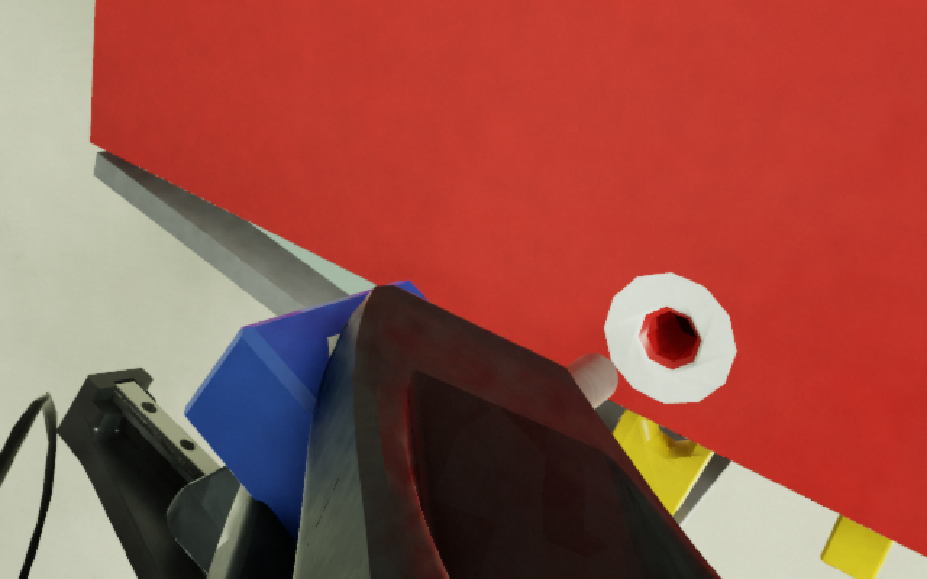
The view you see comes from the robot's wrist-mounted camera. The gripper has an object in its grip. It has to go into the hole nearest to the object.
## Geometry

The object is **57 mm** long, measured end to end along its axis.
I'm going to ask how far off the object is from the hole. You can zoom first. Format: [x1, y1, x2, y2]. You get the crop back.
[540, 170, 800, 430]
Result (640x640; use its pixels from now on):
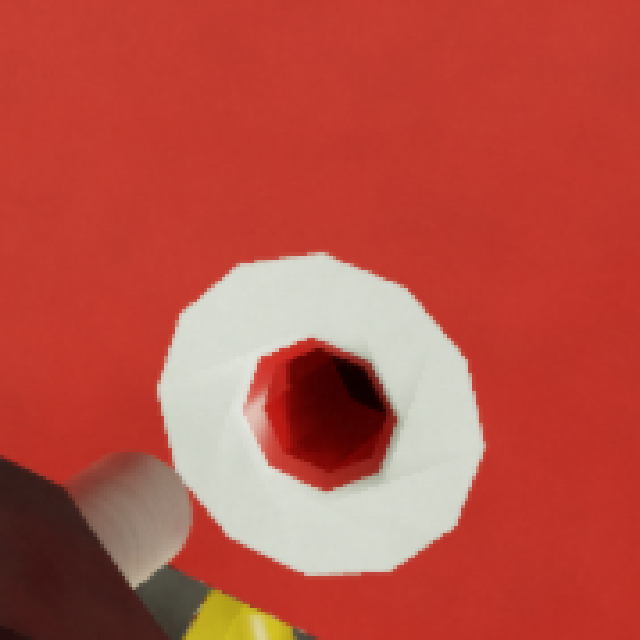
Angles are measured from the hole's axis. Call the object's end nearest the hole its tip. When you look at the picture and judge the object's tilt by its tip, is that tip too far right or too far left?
The tip is too far left.
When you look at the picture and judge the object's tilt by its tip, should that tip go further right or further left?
The tip should go further right.
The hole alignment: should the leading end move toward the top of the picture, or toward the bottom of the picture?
down
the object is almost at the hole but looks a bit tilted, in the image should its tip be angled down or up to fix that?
its tip should be angled up.
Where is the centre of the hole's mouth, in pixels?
[314, 417]
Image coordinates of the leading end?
[166, 486]
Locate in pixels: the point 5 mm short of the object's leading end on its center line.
[133, 509]
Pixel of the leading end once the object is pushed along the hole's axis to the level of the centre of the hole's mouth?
[341, 356]
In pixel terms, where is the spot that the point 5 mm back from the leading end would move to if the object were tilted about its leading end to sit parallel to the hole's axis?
[123, 518]
